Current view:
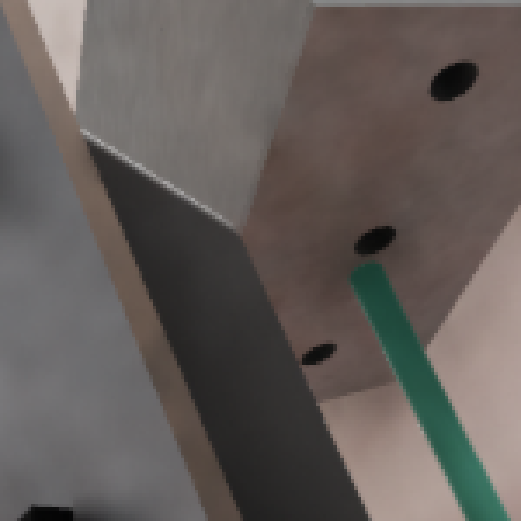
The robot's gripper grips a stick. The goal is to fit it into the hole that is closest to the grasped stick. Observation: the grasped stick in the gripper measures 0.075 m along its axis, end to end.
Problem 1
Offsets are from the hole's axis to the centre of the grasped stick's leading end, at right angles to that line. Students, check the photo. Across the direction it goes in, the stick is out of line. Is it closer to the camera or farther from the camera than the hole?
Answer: Farther
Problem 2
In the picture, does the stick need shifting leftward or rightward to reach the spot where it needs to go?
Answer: It needs shifting rightward.
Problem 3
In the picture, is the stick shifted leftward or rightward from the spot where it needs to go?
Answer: It's shifted leftward.
